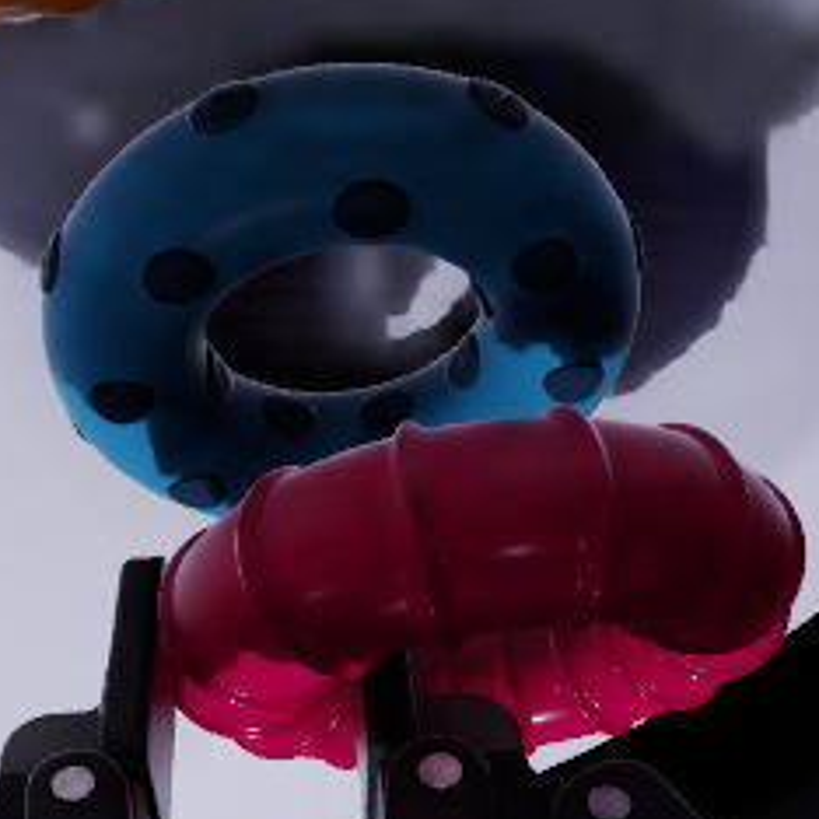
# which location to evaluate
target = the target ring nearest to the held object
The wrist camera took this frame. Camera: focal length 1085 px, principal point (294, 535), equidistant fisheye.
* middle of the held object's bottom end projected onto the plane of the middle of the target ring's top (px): (449, 433)
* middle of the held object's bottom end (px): (469, 536)
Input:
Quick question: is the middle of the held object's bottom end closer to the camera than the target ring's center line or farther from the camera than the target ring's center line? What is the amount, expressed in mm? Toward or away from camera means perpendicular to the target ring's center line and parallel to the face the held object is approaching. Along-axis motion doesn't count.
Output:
14 mm farther
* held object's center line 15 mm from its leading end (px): (484, 630)
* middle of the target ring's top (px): (355, 395)
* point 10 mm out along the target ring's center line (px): (363, 447)
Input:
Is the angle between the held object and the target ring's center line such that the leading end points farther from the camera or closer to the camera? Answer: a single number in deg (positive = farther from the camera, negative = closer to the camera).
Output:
-8
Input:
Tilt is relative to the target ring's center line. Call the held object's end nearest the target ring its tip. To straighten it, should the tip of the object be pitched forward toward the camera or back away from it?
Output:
The tip should be pitched back away from the camera.
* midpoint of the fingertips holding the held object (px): (259, 594)
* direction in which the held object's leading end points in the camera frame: [-0.08, -0.91, 0.41]
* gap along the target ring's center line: 20 mm
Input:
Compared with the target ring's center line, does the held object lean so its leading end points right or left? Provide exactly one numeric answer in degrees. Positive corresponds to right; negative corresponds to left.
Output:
2
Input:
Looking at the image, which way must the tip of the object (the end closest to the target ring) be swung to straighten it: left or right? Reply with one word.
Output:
left
